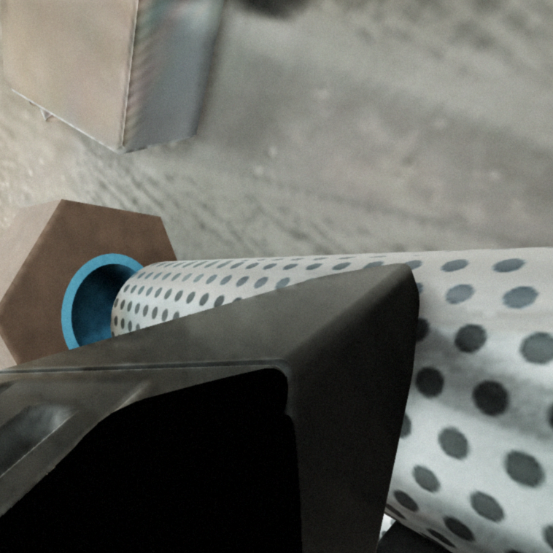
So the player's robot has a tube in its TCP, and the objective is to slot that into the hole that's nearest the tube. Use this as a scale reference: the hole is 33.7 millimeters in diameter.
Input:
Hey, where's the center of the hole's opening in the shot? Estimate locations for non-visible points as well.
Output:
(115, 313)
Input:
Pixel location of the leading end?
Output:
(168, 321)
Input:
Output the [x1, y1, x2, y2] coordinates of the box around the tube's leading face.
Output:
[110, 261, 220, 380]
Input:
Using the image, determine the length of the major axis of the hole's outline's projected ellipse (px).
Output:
101
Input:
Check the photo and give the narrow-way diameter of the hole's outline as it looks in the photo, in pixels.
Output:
81
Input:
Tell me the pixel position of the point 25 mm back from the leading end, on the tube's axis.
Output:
(213, 332)
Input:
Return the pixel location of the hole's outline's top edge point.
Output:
(119, 264)
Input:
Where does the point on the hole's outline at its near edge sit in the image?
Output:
(71, 311)
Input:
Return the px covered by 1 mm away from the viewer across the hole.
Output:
2.4
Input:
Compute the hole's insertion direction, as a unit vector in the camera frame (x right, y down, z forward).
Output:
[-0.76, 0.01, 0.65]
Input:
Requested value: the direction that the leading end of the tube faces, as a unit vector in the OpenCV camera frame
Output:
[-0.49, -0.02, 0.87]
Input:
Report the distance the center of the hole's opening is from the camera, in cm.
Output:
16.0 cm
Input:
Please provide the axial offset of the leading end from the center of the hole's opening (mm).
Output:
34
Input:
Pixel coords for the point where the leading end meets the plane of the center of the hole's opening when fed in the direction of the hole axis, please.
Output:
(95, 316)
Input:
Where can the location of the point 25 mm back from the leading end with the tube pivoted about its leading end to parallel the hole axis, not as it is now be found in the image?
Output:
(241, 325)
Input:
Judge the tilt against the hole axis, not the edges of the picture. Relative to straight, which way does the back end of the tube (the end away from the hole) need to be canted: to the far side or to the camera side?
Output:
Far side
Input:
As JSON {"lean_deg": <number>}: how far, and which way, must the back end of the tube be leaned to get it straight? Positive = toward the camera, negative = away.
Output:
{"lean_deg": -20}
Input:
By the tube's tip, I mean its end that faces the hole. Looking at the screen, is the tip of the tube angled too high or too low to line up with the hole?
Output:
Too high
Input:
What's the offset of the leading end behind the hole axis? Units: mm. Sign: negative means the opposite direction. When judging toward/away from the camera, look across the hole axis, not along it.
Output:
-8
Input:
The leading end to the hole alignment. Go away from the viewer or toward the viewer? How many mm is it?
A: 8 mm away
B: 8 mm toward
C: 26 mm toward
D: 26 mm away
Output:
A
